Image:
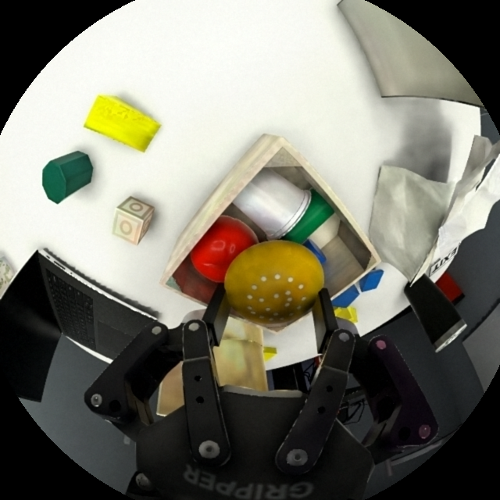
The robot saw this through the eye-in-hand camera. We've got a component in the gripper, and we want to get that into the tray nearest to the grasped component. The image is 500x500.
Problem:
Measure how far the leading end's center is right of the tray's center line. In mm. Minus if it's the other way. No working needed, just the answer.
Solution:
-5
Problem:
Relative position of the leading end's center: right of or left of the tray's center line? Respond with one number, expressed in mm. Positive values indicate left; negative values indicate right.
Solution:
5
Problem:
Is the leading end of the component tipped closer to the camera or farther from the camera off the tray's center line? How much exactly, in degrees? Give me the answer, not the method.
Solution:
Farther, 4°
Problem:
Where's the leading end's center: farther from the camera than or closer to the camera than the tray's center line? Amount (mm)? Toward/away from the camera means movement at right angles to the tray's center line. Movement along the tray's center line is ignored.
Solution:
Closer, 3 mm
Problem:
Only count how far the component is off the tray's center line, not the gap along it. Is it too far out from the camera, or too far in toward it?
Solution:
Too far in toward the camera, 3 mm.
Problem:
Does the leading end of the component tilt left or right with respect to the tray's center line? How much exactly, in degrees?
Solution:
Right, 1°
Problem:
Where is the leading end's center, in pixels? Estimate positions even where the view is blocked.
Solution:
(273, 280)
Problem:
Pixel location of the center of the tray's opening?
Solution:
(280, 274)
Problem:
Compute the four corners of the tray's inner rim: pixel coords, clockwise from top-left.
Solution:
(281, 145), (377, 261), (276, 332), (165, 283)
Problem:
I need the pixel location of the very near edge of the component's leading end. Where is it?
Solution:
(263, 240)
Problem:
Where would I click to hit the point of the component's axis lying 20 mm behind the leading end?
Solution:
(278, 302)
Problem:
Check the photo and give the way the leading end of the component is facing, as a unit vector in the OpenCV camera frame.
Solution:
[-0.03, -0.54, 0.84]
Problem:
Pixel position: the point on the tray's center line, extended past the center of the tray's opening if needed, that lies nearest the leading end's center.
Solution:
(282, 282)
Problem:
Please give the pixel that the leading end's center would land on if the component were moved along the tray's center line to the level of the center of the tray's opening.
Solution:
(272, 273)
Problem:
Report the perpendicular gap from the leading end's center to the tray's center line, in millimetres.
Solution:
6 mm
